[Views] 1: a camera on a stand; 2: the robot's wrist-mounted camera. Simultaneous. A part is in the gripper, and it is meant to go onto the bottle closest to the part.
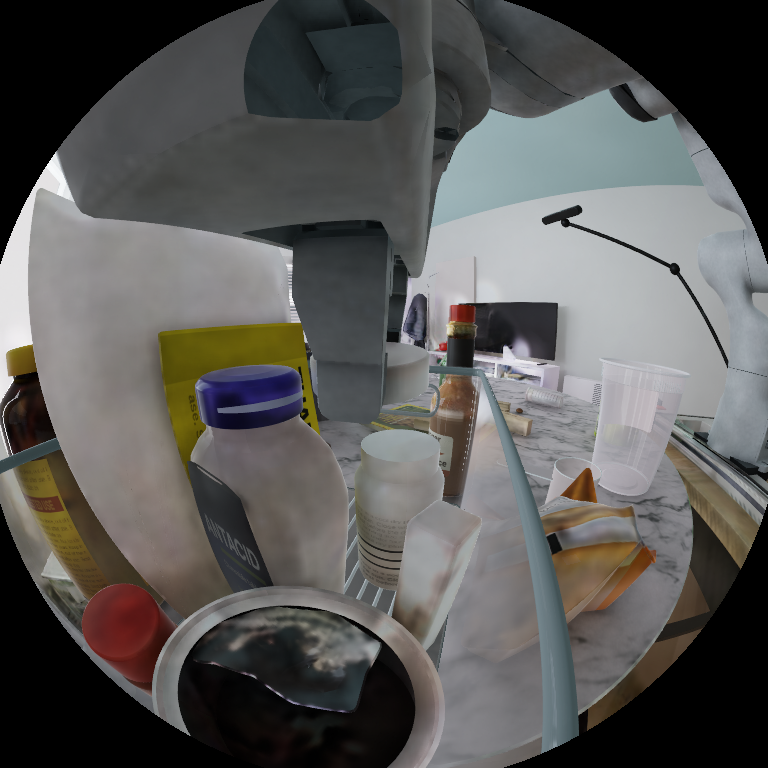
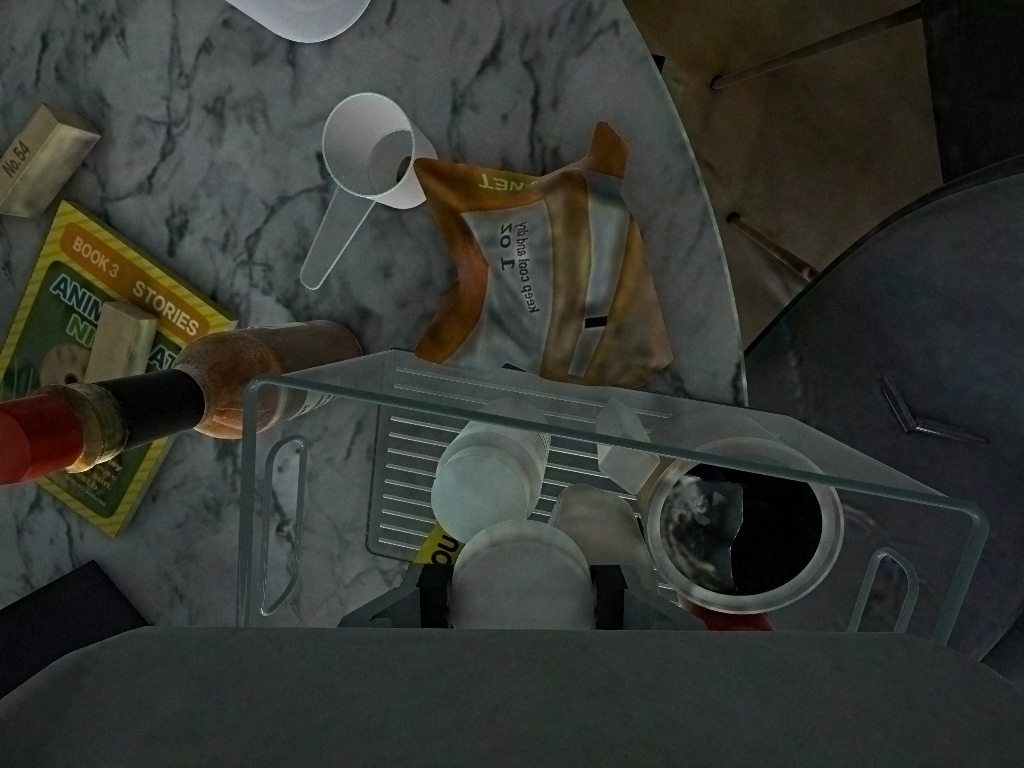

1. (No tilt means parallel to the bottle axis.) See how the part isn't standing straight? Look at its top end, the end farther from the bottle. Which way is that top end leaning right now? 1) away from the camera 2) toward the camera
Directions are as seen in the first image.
2
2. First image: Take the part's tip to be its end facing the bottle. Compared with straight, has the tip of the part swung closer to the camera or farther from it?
farther
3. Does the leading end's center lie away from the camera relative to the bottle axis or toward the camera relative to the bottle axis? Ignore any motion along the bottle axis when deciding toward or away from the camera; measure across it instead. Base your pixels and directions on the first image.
toward
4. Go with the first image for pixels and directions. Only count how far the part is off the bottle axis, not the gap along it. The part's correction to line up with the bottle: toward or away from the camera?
Away
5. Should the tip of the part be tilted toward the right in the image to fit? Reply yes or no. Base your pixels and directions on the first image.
no
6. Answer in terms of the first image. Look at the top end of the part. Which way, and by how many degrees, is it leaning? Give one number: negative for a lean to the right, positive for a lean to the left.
+1.6°
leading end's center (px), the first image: [370, 383]
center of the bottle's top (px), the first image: [400, 443]
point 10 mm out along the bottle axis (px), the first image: [401, 425]
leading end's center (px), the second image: [521, 582]
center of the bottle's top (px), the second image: [478, 501]
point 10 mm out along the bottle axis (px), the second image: [472, 512]
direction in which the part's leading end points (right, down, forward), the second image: [0.01, -0.20, 0.98]
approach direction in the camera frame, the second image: [0.14, -0.19, 0.97]
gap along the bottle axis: 35.7 mm
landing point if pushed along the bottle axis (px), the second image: [531, 531]
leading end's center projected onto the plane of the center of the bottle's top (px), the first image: [370, 462]
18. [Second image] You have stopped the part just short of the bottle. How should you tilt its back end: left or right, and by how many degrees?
Left, 7.4°
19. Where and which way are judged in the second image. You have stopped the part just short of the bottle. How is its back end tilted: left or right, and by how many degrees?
Right, 7.4°
